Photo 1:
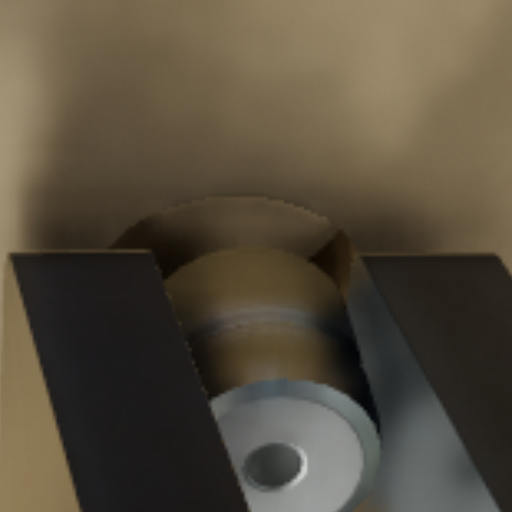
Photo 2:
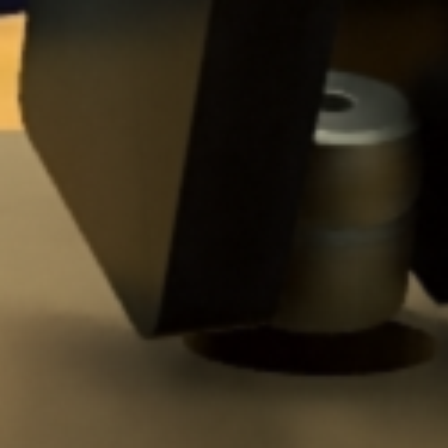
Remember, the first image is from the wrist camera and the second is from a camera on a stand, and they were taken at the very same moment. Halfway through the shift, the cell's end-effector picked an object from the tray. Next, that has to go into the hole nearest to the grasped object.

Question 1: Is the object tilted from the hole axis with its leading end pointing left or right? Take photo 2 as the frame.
Left
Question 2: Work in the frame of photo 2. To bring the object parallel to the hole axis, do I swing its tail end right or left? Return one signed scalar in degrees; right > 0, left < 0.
-3
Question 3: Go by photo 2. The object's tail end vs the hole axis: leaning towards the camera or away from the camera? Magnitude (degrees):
Towards, 12 deg
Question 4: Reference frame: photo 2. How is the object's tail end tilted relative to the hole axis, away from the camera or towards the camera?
Towards
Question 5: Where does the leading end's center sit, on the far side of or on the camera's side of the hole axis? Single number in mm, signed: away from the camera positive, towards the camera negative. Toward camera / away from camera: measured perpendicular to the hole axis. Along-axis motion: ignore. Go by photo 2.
-0.5
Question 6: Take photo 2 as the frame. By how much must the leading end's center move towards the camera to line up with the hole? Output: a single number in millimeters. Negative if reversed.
-0.5
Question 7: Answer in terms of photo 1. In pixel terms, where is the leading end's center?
(241, 329)
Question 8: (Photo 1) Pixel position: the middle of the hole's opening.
(227, 291)
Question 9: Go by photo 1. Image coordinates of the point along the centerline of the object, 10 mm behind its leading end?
(272, 455)
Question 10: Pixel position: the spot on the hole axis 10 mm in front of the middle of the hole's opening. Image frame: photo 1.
(243, 444)
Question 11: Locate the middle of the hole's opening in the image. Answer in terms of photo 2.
(309, 341)
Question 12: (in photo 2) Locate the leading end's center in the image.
(306, 292)
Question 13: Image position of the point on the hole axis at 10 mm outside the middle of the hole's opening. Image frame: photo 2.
(318, 157)
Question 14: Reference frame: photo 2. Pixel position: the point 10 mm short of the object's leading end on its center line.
(326, 117)
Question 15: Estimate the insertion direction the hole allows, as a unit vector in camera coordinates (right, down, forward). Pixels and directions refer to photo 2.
[0.00, 0.95, 0.32]
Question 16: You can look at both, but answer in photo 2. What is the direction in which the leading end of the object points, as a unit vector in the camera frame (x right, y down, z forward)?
[-0.03, 0.86, 0.52]
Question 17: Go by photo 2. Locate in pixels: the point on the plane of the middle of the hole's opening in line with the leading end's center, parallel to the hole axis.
(304, 343)
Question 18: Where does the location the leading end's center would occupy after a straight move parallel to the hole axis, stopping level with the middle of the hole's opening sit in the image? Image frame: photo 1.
(237, 287)
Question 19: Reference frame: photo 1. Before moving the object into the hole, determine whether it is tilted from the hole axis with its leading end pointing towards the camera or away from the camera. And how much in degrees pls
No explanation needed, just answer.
Away, 12 deg
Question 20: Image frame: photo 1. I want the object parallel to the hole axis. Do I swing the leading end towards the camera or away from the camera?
Towards
